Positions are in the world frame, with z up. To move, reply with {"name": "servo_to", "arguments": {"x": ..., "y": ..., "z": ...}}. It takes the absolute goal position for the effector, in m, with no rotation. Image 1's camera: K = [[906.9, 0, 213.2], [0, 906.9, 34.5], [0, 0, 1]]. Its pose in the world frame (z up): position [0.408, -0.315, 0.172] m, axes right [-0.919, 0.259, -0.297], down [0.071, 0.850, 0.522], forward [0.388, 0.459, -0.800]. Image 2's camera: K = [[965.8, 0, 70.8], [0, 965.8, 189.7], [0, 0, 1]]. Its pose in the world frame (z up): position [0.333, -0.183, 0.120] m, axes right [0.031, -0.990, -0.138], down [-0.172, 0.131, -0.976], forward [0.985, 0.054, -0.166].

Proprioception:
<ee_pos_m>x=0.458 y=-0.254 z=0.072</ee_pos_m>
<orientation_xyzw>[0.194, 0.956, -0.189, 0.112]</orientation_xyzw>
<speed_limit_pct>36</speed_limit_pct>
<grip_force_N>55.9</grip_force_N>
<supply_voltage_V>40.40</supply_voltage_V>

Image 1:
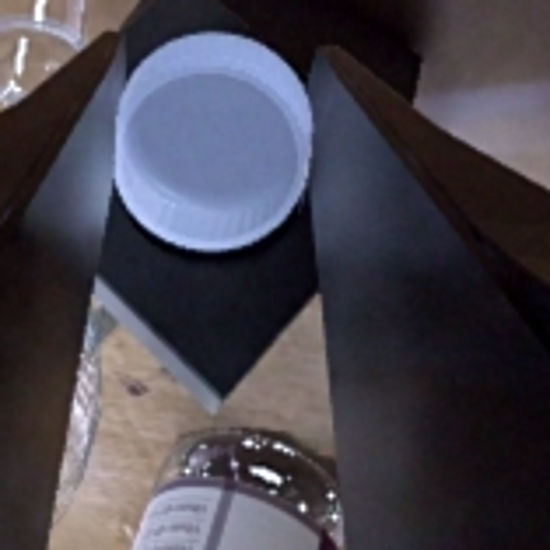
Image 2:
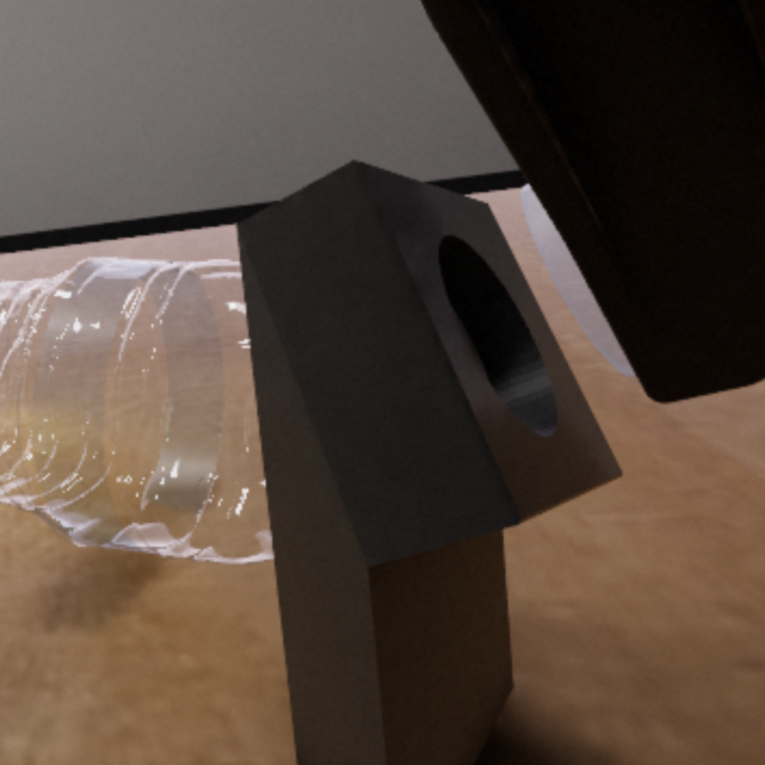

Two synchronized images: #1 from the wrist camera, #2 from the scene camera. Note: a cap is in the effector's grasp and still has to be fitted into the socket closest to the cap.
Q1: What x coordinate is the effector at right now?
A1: 0.458

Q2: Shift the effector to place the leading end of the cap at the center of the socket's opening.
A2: {"name": "servo_to", "arguments": {"x": 0.463, "y": -0.245, "z": 0.064}}

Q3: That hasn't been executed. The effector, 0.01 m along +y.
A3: {"name": "servo_to", "arguments": {"x": 0.458, "y": -0.244, "z": 0.072}}
